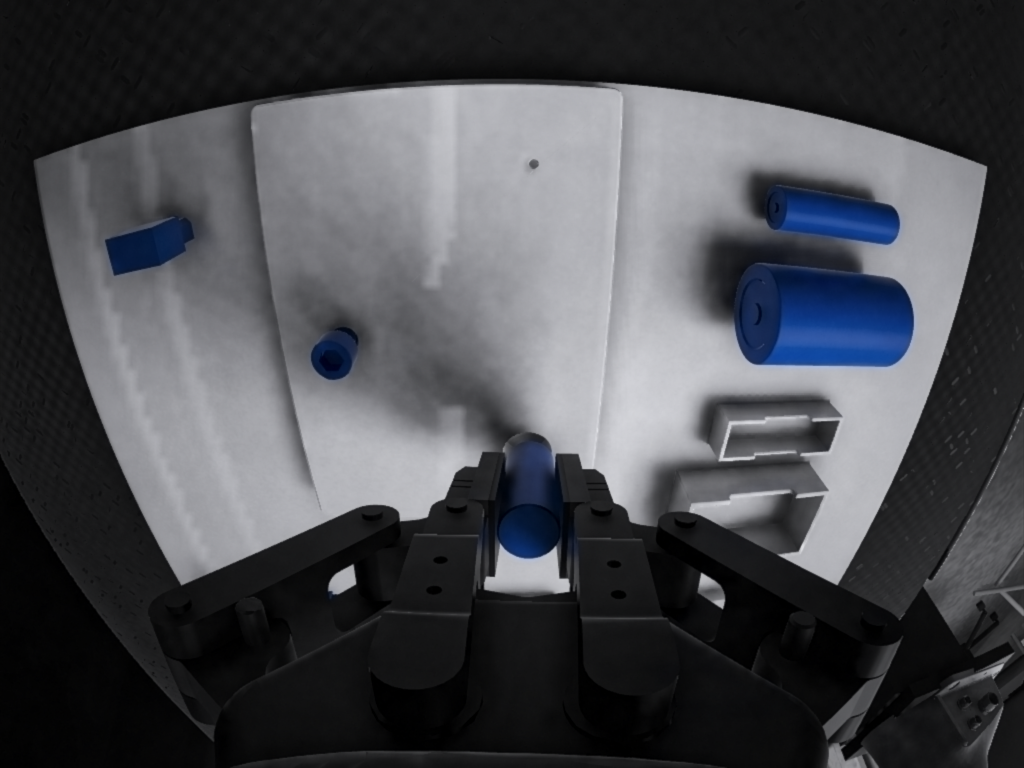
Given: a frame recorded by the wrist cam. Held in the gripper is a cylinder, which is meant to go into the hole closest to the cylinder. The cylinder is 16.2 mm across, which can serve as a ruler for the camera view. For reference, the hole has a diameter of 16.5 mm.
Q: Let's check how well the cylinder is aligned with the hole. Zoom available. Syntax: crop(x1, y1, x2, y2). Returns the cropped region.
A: crop(430, 370, 710, 650)
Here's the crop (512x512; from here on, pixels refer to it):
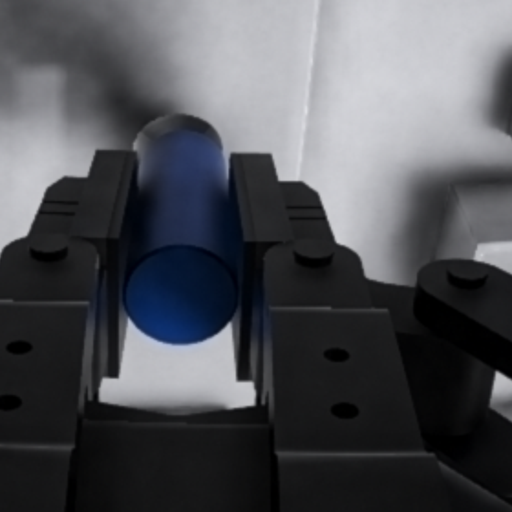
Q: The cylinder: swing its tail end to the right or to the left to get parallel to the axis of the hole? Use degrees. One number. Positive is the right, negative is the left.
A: +2
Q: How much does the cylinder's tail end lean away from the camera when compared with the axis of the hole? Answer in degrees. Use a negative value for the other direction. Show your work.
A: Leading end at (183, 170)
30 mm back along its center line: (181, 239)
If it were straight, that would be at (192, 283)
The difference has a component of 39.3 px nearer to the camera
At about 4.55 px/mm, that's 39.3 / 4.55 = 8.6 mm
Its tail end leans asin(8.6 / 30) = 17° that way, so its leading end points further from the camera
So: -17
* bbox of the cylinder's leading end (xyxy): [139, 129, 226, 210]
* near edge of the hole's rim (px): (174, 114)
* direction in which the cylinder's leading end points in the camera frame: [0.04, -0.22, 0.98]
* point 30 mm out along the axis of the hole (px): (186, 257)
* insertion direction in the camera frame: [-0.02, -0.49, 0.87]
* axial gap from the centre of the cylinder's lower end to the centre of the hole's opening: 6.2 mm
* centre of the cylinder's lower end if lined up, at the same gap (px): (179, 170)
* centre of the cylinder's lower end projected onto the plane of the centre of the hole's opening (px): (181, 150)
